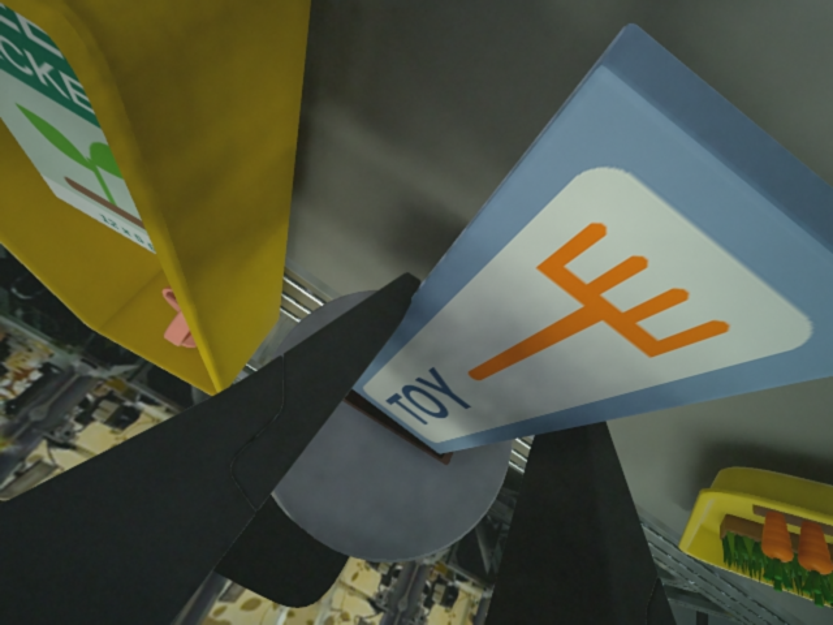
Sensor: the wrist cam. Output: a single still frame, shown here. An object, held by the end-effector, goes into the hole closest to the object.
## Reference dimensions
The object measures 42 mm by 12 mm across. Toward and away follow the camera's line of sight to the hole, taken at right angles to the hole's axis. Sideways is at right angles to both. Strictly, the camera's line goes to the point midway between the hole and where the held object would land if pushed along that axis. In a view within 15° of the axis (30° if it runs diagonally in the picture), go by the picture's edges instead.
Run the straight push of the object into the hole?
Not yet. Roll the object 5 degrees counterclockwise, as seen from its rear end. Then push it straight in.
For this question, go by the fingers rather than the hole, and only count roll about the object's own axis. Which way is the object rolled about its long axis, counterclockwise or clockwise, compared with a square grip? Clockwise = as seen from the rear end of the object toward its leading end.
clockwise
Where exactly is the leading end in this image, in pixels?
(400, 405)
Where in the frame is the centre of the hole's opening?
(399, 407)
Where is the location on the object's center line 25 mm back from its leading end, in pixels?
(426, 390)
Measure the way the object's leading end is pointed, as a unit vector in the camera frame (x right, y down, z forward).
[-0.34, 0.38, 0.86]
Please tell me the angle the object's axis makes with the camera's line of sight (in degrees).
21 degrees
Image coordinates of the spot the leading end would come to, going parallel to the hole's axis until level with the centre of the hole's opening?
(398, 407)
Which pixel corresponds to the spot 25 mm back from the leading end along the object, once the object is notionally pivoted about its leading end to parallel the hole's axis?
(426, 389)
